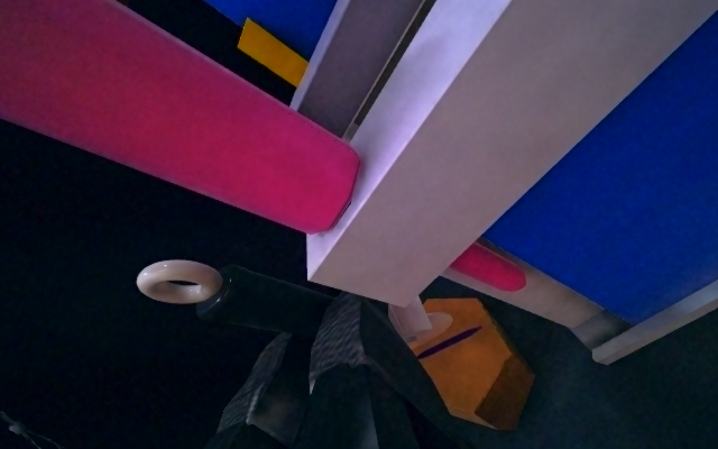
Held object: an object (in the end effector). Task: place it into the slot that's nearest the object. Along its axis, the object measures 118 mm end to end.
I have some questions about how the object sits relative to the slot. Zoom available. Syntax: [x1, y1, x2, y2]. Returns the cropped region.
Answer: [100, 19, 530, 449]
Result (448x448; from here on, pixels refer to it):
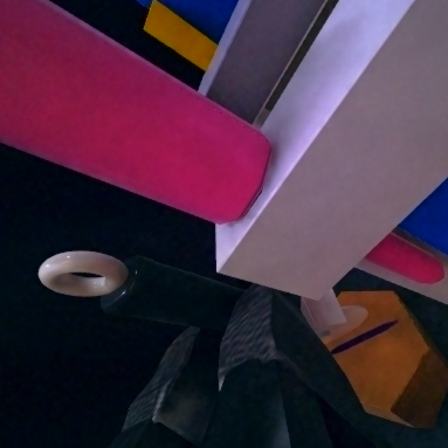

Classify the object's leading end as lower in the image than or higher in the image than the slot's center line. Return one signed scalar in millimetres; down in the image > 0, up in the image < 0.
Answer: +5.2

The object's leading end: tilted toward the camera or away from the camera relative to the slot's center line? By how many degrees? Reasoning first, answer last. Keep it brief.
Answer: Leading end at (340, 335)
50 mm back along its center line: (284, 321)
If it were straight, that would be at (277, 283)
The difference has a component of 24.0 px toward the camera
At about 1.9 px/mm, that's 24.0 / 1.9 = 12.6 mm
Its rear end leans asin(12.6 / 50) = 15° that way, so its leading end points away from the camera
=> Away, 15 degrees

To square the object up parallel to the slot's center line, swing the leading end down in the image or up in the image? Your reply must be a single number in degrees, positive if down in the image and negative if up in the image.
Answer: +9

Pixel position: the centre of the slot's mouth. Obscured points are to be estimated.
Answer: (360, 338)

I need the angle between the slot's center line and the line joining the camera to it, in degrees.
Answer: 31 degrees

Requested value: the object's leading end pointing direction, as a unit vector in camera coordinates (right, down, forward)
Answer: [0.58, 0.43, 0.69]

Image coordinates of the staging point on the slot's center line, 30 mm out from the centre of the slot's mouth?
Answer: (330, 312)

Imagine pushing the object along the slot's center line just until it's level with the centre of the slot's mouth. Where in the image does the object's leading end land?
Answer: (354, 346)
